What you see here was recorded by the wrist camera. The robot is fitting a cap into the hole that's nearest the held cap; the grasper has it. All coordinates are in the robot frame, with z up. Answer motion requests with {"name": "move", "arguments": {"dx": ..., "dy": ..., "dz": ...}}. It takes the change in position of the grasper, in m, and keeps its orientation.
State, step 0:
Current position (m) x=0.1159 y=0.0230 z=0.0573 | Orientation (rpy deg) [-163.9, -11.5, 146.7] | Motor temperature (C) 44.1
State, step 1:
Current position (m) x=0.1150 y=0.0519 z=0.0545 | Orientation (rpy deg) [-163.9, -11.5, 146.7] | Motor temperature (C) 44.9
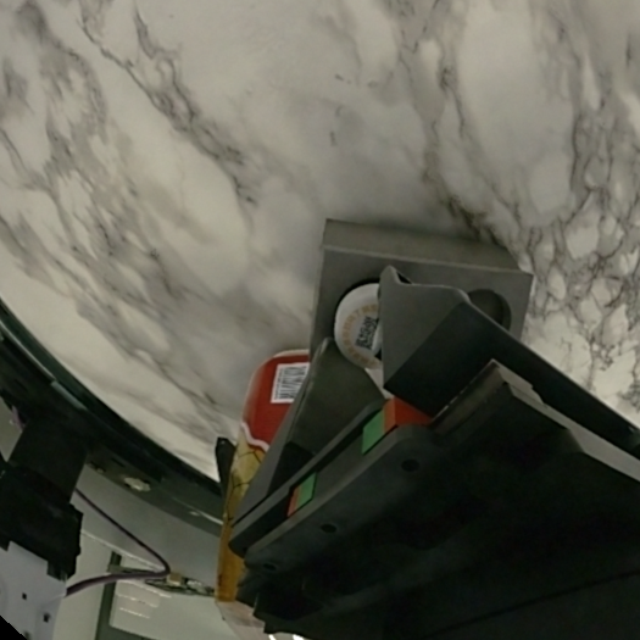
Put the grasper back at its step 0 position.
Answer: {"name": "move", "arguments": {"dx": 0.0009, "dy": -0.0289, "dz": 0.0028}}
